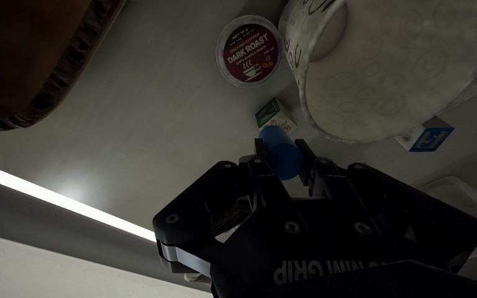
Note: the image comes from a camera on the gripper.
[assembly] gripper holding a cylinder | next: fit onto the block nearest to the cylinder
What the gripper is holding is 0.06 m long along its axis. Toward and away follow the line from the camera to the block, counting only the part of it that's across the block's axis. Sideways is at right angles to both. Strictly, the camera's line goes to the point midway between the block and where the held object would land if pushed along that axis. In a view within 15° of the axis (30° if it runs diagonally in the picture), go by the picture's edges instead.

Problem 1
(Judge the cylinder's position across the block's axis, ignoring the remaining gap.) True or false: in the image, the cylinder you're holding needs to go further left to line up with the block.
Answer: False

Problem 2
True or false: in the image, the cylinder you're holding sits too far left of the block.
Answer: True

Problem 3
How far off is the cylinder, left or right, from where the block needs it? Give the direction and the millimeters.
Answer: 10 mm left

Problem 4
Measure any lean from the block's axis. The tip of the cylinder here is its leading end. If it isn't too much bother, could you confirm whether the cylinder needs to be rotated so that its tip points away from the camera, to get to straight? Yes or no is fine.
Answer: No

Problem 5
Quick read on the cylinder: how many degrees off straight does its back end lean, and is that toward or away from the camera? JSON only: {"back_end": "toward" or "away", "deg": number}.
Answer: {"back_end": "toward", "deg": 21.4}

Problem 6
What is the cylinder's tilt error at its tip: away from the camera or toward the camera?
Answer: The tip is off by 21.4° away from the camera.
